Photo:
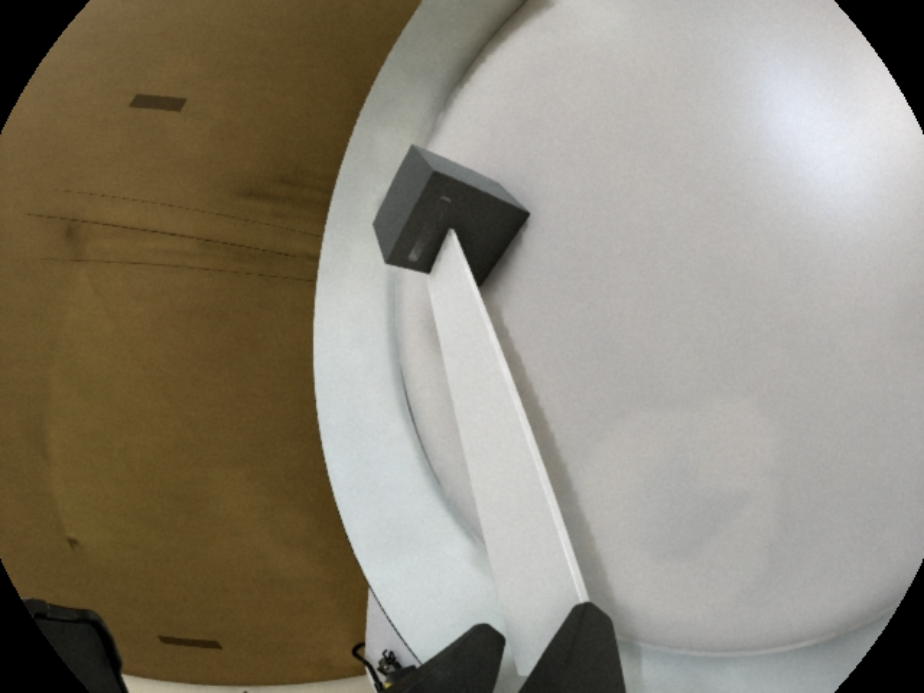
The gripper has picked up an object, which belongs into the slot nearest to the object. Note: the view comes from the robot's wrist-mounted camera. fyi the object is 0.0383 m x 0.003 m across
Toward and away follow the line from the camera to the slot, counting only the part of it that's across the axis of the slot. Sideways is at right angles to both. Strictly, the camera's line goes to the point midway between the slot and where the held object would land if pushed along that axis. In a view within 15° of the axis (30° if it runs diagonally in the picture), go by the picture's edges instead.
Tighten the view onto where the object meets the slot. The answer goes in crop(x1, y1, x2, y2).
crop(280, 160, 630, 510)
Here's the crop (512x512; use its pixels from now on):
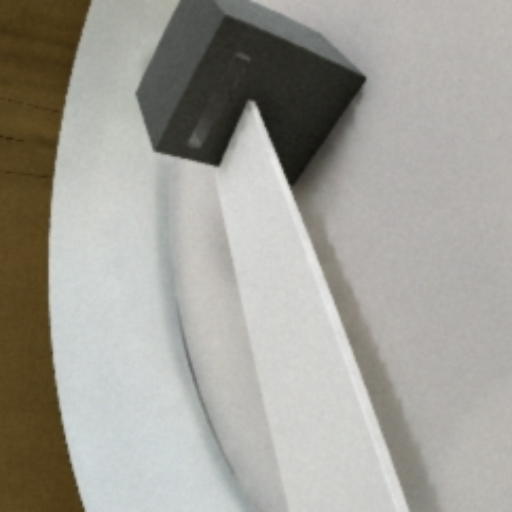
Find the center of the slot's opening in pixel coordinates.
x=217, y=102
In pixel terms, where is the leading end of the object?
x=234, y=139
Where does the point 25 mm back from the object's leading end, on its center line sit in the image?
x=243, y=171
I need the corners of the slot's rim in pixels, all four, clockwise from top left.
x=235, y=55, x=248, y=60, x=200, y=145, x=188, y=142
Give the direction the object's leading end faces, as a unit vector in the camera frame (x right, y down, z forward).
[-0.19, -0.69, 0.70]
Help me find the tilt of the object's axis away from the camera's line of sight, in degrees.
30.6 degrees
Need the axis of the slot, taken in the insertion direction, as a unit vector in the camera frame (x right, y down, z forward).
[-0.34, -0.73, 0.59]
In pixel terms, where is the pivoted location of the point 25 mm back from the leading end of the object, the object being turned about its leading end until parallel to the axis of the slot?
x=253, y=175
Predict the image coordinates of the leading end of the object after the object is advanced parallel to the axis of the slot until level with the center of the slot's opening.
x=233, y=137
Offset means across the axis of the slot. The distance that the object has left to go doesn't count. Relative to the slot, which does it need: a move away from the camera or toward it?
toward
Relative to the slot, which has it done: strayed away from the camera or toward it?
away
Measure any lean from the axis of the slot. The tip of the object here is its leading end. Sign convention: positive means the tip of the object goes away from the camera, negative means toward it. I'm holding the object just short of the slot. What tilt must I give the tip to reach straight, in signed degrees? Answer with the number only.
-8.6
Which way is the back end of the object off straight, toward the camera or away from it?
Toward the camera, by 8.6°.
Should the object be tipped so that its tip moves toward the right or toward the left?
Its tip should move toward the left.
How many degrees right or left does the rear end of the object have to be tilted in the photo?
6.1° right.
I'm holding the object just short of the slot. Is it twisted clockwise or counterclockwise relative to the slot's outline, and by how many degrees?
Counterclockwise, 5.9 degrees.
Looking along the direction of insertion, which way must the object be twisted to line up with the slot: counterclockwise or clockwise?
clockwise
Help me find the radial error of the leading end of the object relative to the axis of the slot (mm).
19.7 mm
